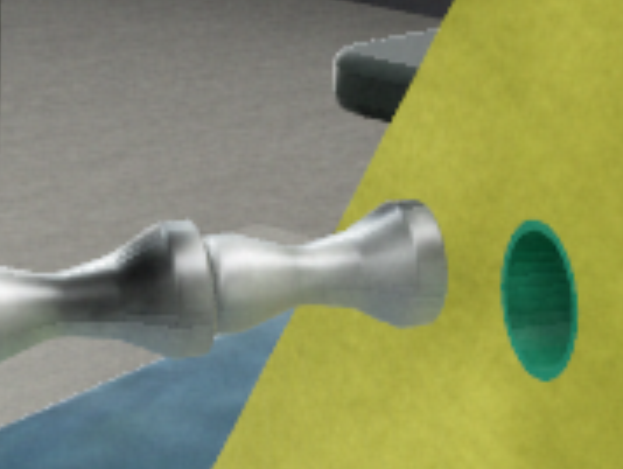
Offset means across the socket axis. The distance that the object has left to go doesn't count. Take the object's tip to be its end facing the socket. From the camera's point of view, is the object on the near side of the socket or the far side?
The far side.
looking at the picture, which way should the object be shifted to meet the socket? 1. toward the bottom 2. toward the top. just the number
1
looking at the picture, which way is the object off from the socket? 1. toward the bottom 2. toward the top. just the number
2
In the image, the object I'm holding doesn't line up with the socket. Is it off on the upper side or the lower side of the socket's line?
upper
